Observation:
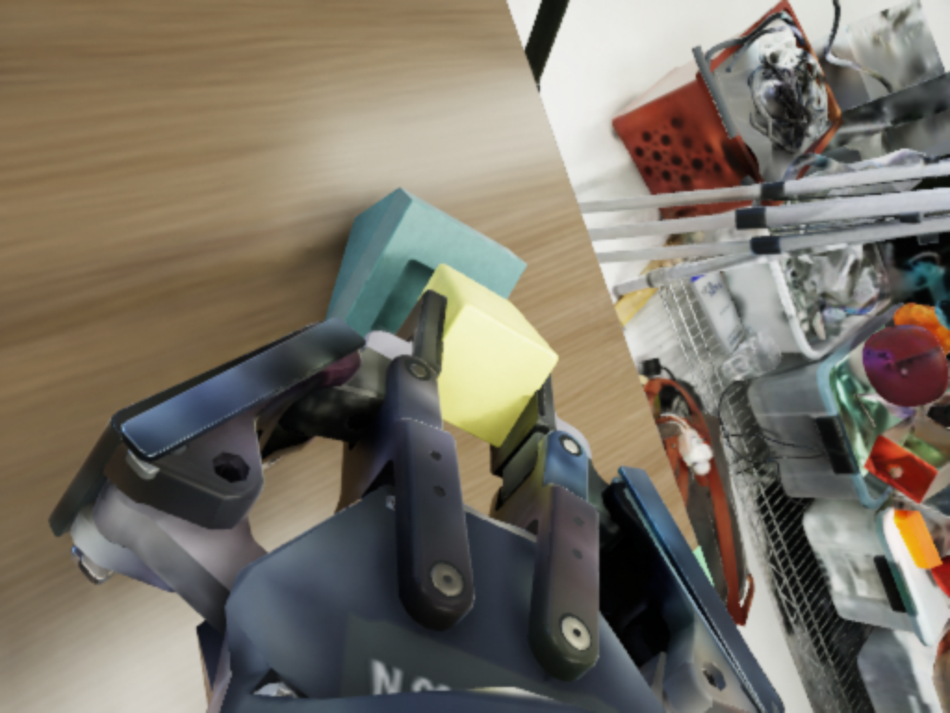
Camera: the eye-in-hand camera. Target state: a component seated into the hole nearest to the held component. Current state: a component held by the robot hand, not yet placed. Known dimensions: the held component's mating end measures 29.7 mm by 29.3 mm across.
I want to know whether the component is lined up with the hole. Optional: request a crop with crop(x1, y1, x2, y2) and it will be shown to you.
crop(290, 200, 570, 480)
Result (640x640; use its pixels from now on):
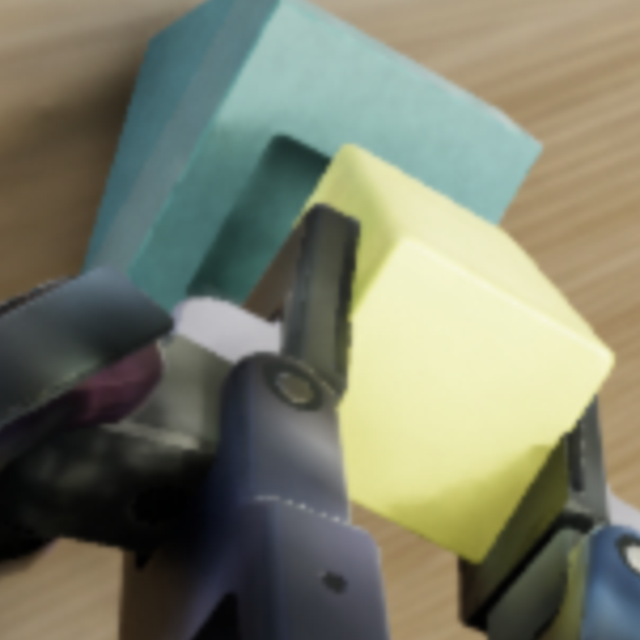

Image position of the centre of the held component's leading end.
(378, 275)

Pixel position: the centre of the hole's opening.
(311, 257)

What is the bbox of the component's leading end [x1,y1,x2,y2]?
[240, 138, 515, 405]

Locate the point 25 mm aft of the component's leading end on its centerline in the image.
(401, 323)

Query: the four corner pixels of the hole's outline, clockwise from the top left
(276, 129), (440, 216), (345, 377), (180, 299)

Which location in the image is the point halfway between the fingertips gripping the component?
(412, 331)

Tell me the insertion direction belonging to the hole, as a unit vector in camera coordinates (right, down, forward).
[-0.25, -0.37, 0.90]

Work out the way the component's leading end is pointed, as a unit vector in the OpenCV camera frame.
[-0.15, -0.30, 0.94]

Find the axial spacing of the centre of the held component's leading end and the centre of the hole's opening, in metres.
0.025

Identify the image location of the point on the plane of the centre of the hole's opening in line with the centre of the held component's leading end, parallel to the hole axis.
(343, 224)

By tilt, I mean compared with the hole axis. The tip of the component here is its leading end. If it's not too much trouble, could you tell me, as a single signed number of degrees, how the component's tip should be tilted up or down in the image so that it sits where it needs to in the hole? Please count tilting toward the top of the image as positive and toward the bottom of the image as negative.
+5°

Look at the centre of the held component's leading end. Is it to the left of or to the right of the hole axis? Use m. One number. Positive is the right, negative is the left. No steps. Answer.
+0.005

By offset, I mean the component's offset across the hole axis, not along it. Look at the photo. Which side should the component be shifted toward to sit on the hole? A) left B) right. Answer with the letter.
A

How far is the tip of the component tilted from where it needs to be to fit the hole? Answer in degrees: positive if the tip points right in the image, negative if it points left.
+6°

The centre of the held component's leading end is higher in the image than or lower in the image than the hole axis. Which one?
higher

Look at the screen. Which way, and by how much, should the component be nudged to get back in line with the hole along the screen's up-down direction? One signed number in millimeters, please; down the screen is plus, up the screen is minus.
+5 mm

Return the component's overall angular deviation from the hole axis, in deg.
7
